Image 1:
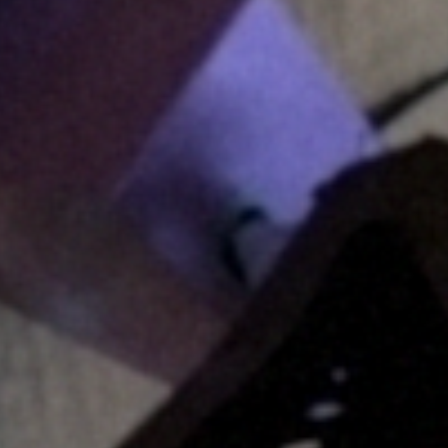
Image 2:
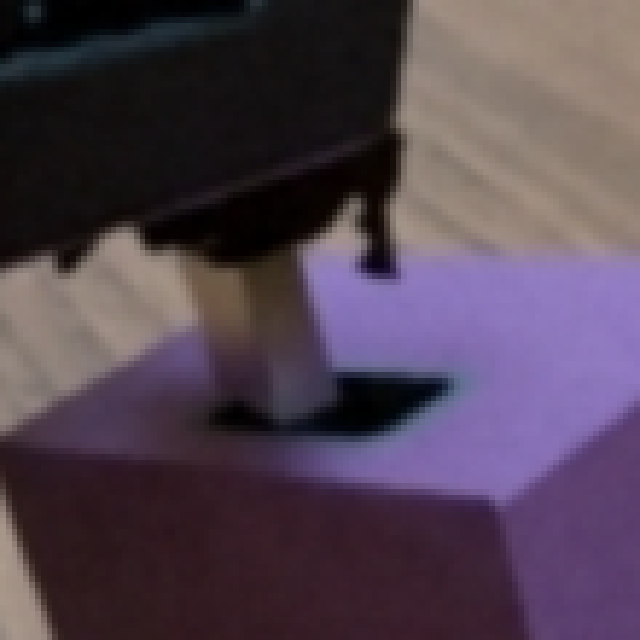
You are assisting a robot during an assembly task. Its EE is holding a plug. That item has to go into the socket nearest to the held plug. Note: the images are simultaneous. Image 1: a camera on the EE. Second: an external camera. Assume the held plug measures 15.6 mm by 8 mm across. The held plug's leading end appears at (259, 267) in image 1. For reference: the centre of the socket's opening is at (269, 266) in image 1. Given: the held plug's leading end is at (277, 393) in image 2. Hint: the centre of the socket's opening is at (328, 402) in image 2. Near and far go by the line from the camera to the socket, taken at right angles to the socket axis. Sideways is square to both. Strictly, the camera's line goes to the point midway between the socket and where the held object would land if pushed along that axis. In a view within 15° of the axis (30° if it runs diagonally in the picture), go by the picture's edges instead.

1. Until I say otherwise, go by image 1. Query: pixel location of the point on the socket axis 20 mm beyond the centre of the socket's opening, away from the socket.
(388, 283)
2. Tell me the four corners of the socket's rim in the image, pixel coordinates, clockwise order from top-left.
(251, 196), (319, 276), (286, 333), (214, 255)
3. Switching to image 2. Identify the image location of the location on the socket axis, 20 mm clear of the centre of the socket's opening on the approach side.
(249, 123)
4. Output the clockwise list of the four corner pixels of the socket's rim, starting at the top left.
(194, 424), (287, 367), (467, 379), (375, 441)
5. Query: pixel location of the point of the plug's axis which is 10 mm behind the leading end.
(237, 256)
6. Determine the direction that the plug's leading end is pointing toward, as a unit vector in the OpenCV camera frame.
[0.25, 0.91, 0.34]
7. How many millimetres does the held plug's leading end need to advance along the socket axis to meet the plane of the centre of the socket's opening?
1.4 mm
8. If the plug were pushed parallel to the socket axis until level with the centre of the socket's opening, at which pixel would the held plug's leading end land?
(283, 411)
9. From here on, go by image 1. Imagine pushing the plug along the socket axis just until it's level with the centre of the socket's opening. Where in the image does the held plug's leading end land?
(251, 265)
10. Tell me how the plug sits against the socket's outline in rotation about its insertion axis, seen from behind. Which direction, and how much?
Clockwise, 22 degrees
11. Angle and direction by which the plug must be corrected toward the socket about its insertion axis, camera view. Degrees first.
22° counterclockwise
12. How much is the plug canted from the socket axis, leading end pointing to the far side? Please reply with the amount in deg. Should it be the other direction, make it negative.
0
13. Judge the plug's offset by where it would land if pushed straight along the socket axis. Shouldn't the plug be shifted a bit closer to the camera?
No
